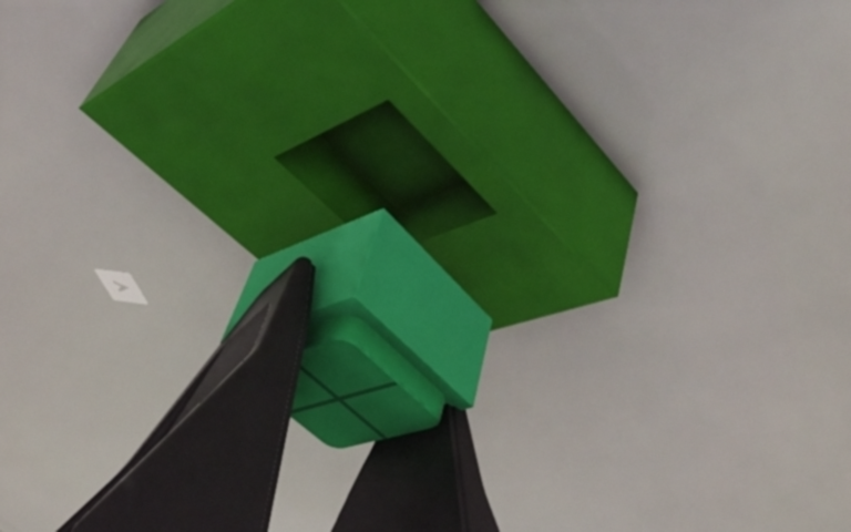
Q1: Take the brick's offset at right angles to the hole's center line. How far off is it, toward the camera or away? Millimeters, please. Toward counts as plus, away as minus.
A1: +11.3 mm
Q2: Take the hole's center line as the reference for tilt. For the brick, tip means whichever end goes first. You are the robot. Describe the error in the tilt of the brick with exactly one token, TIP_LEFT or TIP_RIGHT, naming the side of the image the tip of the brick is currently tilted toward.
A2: TIP_LEFT
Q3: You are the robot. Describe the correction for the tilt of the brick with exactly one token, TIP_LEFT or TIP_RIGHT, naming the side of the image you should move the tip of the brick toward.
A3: TIP_RIGHT
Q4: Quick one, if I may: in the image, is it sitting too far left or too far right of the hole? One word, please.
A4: right
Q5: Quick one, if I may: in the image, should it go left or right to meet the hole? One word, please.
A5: left
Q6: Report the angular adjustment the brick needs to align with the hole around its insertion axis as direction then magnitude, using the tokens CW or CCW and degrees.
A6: CCW 2.6
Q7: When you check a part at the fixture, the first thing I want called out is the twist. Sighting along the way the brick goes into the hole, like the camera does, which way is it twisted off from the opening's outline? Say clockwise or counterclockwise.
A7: clockwise
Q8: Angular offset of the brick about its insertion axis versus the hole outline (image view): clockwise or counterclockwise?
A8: clockwise
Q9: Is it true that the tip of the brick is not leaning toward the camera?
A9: Yes
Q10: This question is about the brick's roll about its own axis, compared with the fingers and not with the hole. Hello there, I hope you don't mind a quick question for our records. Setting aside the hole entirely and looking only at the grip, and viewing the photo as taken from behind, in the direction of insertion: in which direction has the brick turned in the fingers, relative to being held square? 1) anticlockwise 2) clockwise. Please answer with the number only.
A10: 2
